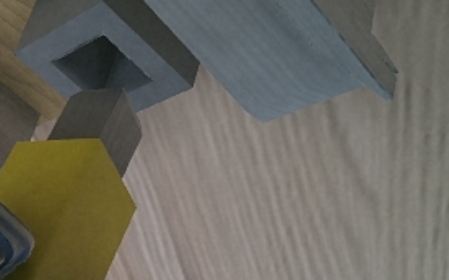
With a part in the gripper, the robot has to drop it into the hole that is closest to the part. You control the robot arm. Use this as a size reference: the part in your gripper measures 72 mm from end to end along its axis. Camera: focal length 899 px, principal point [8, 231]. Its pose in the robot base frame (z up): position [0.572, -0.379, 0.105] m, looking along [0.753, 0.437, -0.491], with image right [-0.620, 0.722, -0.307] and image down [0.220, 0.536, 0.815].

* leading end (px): [111, 106]
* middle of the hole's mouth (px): [101, 71]
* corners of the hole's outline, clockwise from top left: [52, 62], [101, 35], [150, 80], [100, 103]
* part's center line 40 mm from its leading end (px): [34, 258]
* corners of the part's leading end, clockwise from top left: [78, 88], [124, 84], [144, 124], [98, 126]
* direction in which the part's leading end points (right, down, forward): [0.41, -0.76, 0.51]
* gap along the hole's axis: 10.5 mm
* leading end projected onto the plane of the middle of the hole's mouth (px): [124, 68]
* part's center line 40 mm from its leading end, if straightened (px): [56, 270]
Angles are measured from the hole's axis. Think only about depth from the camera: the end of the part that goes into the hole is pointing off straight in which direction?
Away from the camera
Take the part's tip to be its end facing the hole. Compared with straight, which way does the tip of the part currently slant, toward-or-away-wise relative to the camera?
Away from the camera
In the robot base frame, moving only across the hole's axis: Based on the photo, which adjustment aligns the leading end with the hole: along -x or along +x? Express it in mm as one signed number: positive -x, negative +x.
-5.0
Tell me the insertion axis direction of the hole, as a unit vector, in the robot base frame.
[0.00, 0.00, -1.00]
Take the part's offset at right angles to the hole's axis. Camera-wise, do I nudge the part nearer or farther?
farther
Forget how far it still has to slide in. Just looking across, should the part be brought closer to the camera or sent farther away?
farther away
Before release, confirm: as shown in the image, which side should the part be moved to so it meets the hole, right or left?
Left
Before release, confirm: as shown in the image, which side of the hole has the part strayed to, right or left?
Right
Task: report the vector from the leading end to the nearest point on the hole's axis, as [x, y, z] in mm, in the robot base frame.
[5.0, -2.0, 0.0]
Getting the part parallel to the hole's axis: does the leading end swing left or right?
left
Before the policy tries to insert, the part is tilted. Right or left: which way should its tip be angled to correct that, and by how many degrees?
Left, 7 degrees
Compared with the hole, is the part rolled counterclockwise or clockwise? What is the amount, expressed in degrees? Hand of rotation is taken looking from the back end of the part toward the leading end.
clockwise, 19 deg
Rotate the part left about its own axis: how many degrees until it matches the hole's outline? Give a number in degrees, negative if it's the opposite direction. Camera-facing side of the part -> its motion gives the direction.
19
